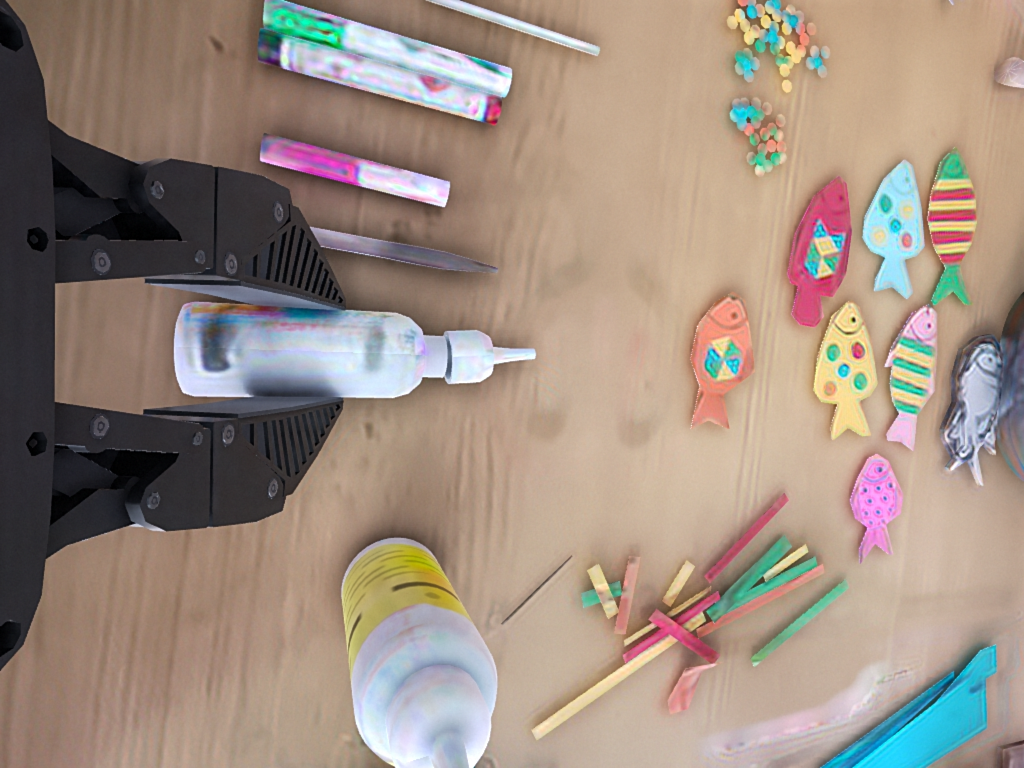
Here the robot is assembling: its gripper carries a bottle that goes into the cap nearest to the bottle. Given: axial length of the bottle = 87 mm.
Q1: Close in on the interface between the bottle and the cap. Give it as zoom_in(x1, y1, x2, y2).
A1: zoom_in(260, 250, 480, 470)
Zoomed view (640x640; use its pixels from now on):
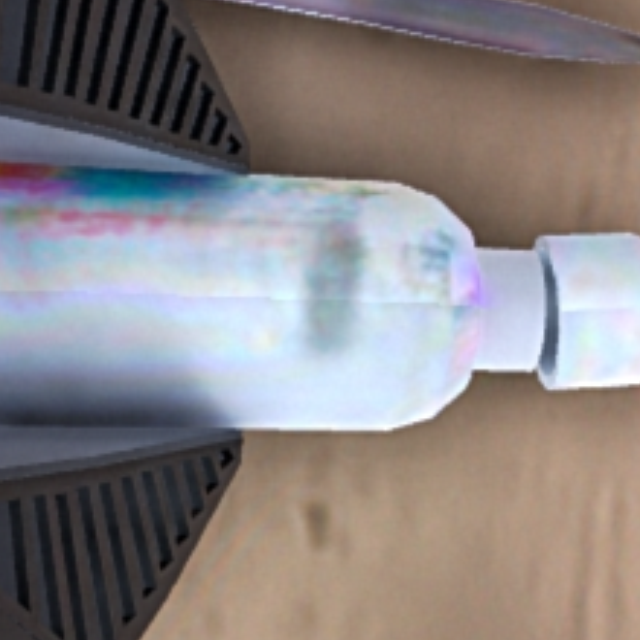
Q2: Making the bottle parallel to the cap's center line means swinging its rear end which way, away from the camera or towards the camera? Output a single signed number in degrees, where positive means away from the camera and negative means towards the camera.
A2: 1
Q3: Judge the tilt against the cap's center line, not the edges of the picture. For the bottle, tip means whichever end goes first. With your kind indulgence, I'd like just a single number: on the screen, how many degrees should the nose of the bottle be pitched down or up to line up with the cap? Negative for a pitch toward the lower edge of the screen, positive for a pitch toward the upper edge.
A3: +4°
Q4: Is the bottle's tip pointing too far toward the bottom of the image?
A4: Yes
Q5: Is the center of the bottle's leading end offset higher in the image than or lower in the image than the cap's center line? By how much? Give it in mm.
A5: 0 mm
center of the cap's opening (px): (544, 312)
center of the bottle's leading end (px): (531, 310)
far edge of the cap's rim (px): (530, 313)
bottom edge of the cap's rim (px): (547, 377)
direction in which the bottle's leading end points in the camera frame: [0.94, 0.01, 0.34]
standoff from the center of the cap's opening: 2 mm
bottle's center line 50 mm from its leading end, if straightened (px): (120, 327)
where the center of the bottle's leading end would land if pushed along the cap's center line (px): (544, 310)
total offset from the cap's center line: 0 mm
